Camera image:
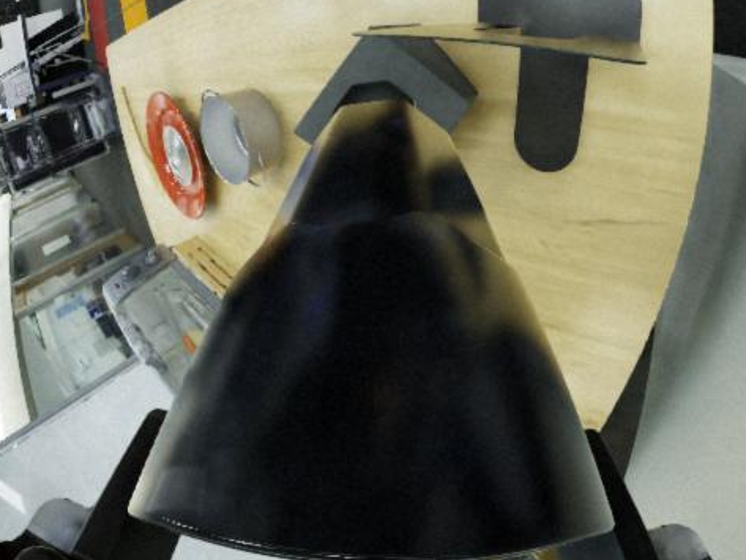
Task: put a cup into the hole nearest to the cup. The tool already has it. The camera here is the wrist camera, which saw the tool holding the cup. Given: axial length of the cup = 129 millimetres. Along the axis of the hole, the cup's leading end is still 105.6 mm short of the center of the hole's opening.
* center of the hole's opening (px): (375, 123)
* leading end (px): (381, 163)
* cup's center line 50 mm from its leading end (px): (379, 251)
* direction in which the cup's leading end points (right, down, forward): [0.03, -0.54, 0.84]
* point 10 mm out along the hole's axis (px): (375, 127)
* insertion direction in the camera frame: [0.01, -0.37, 0.93]

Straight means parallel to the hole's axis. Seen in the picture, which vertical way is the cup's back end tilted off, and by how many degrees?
Down, 11.0°

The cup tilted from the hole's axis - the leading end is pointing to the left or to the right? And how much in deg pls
right, 1.3 degrees

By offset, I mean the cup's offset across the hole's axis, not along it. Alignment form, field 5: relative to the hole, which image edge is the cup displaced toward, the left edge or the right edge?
Right edge

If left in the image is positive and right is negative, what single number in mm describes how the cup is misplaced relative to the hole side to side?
-2.5 mm

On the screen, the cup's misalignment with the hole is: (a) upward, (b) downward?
(a) upward

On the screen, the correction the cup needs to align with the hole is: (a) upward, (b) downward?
(b) downward
